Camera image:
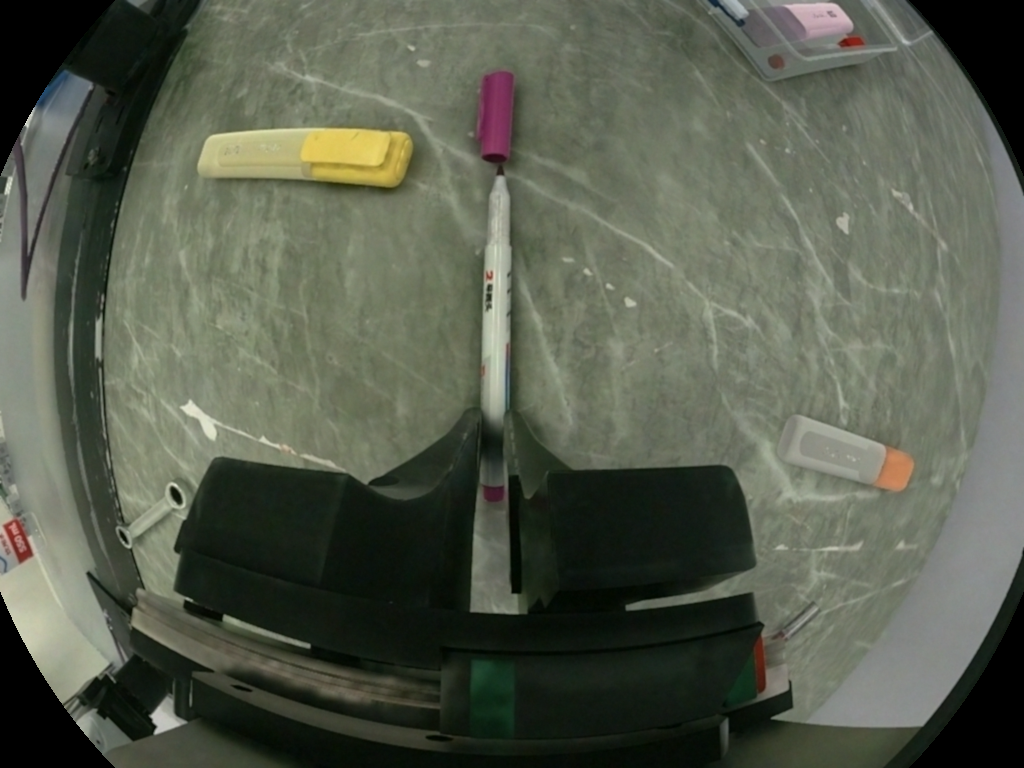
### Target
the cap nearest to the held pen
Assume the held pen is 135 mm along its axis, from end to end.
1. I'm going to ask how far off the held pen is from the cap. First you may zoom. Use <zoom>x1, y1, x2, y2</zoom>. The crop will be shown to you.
<zoom>450, 130, 550, 230</zoom>
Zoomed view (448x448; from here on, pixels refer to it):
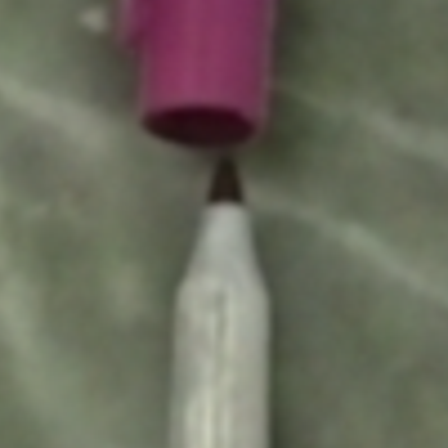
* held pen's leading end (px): (227, 159)
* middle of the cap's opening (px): (201, 127)
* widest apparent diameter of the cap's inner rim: 107 px
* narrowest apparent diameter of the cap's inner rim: 40 px
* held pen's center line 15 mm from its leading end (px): (222, 308)
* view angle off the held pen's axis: 64 degrees
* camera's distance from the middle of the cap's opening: 15.7 cm
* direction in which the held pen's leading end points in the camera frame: [0.02, -0.99, -0.12]
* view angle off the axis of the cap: 67 degrees
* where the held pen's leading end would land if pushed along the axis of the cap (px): (227, 146)
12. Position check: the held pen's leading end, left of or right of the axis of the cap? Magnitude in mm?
2.4 mm right
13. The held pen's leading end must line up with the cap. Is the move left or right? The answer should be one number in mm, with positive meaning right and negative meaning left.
-2.4
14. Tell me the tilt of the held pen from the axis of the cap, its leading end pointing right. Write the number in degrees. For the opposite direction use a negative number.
-1
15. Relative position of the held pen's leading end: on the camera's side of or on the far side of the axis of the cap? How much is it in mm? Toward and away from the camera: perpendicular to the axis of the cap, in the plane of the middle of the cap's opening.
4.4 mm to the far side
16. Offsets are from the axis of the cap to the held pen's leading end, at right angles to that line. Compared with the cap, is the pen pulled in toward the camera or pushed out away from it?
Pushed out
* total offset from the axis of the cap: 5.0 mm
